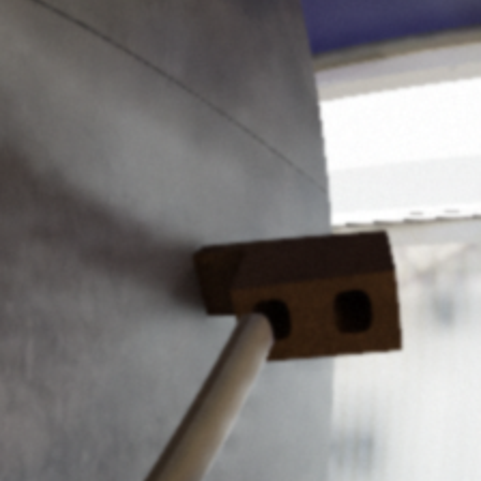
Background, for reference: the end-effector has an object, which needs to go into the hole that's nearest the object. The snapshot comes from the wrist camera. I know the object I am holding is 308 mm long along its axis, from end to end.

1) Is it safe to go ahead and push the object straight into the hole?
No. Tilt the object's rear end 8° right and 13° to the near side, pivoting on its leading end. Shift the object 3 mm right and 4 mm to the far side. Then slide it straight in.
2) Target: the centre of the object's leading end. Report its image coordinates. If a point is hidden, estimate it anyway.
[257, 328]
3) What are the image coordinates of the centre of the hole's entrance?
[271, 320]
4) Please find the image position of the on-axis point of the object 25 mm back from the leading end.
[222, 392]
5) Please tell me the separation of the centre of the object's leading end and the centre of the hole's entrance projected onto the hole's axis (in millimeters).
16
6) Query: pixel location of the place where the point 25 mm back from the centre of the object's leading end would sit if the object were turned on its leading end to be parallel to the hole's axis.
[241, 378]
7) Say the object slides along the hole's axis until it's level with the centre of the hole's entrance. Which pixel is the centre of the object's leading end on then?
[265, 303]
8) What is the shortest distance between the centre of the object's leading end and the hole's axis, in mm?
5
